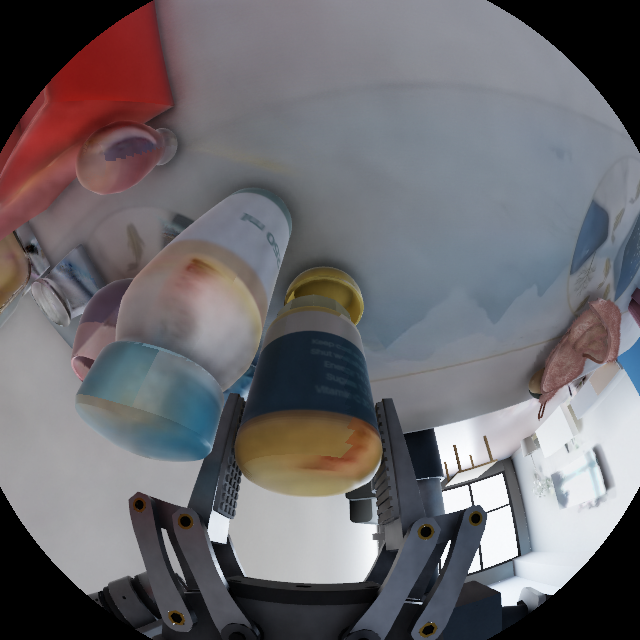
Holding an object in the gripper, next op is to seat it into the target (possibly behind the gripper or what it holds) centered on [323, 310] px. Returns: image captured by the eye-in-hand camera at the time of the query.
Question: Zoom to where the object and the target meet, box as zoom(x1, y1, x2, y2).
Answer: zoom(100, 210, 430, 540)
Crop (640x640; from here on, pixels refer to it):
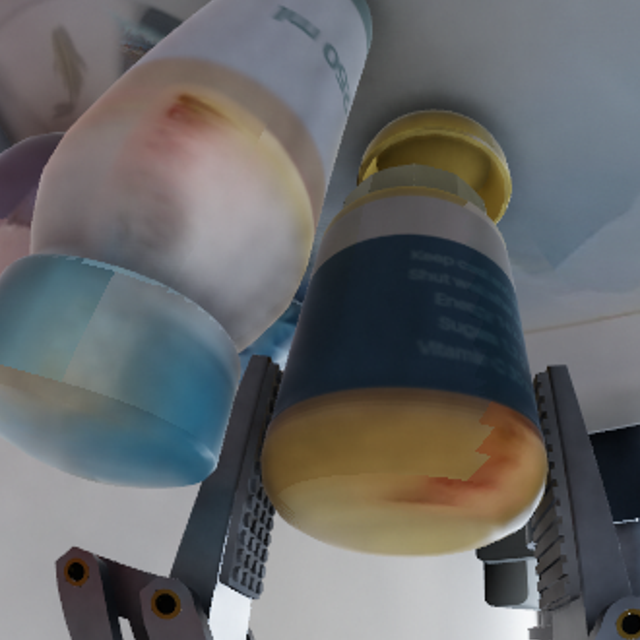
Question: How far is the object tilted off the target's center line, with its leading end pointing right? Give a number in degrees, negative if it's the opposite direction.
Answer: 0
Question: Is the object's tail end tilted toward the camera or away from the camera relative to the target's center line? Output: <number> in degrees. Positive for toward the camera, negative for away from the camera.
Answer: 7
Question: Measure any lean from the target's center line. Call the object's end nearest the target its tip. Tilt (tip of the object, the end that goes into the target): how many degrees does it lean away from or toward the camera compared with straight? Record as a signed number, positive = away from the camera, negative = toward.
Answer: 7°
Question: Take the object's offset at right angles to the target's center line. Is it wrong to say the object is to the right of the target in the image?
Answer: Yes
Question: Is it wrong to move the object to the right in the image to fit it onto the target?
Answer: No
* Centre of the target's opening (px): (433, 195)
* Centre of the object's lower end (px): (414, 229)
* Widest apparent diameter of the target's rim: 142 px
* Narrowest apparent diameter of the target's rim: 110 px
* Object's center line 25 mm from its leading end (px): (412, 274)
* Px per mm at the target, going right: 2.6
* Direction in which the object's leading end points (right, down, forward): [0.01, -0.56, 0.83]
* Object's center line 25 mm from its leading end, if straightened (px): (411, 281)
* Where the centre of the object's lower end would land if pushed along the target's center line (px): (415, 195)
